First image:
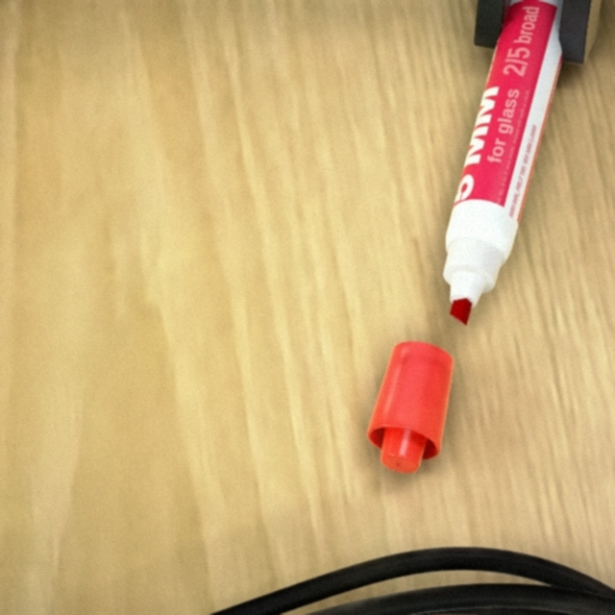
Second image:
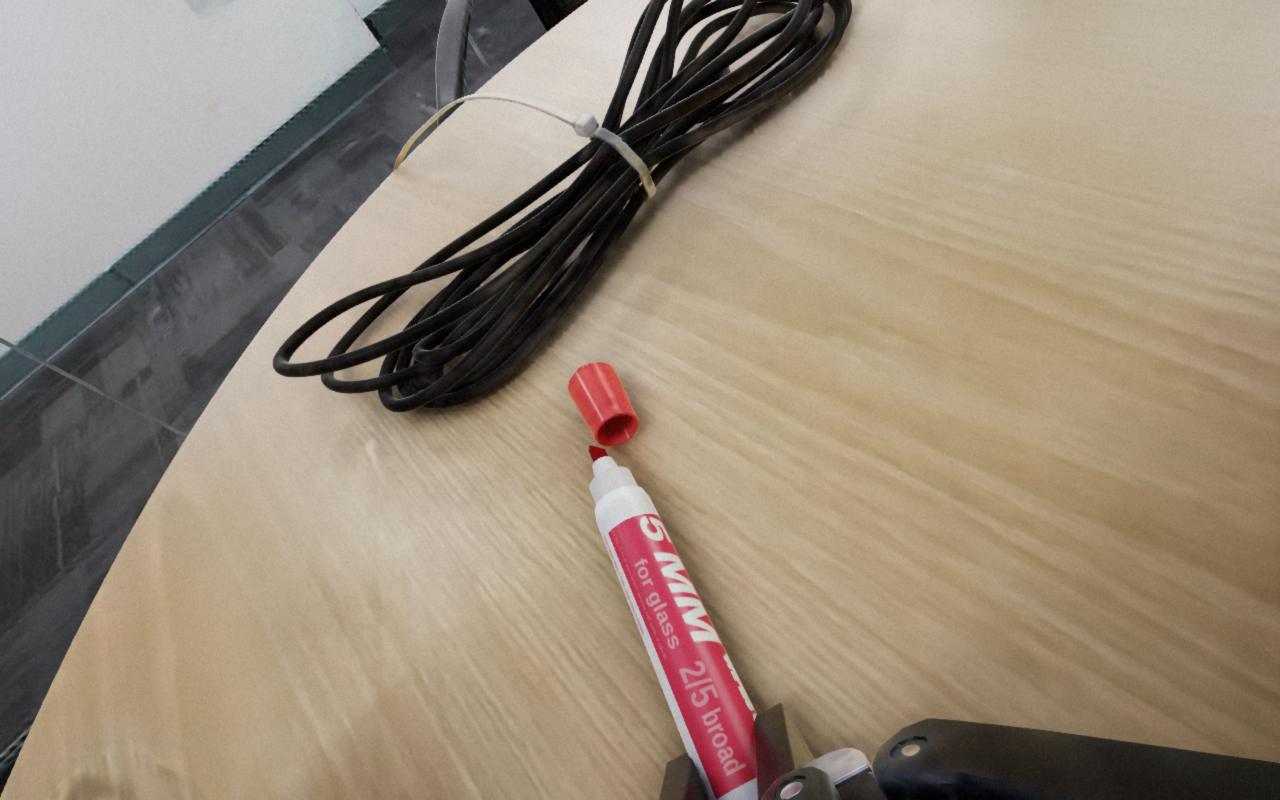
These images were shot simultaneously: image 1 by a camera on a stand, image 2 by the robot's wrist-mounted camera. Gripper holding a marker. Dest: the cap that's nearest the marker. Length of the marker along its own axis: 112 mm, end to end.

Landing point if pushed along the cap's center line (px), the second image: [585, 432]
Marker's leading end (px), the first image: [459, 323]
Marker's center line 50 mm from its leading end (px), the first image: [503, 156]
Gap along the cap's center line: 6 mm
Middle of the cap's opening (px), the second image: [617, 430]
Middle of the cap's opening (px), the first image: [423, 355]
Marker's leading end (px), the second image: [592, 447]
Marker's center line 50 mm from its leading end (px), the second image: [658, 596]
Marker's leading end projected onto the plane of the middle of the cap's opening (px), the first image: [454, 347]
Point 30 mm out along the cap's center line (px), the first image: [448, 248]
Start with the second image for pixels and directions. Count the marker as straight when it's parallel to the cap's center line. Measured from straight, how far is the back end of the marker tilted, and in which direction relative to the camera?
4°, away from the camera
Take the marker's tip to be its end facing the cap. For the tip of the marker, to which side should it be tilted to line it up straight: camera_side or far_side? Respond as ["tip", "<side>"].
["tip", "far_side"]
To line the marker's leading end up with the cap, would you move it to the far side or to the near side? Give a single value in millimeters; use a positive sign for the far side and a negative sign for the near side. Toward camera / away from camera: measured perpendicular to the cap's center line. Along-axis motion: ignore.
6
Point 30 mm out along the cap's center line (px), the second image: [654, 503]
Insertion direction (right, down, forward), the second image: [-0.38, -0.66, 0.65]
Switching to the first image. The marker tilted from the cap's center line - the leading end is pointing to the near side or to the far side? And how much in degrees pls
Near side, 4 deg
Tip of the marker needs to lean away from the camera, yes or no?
Yes
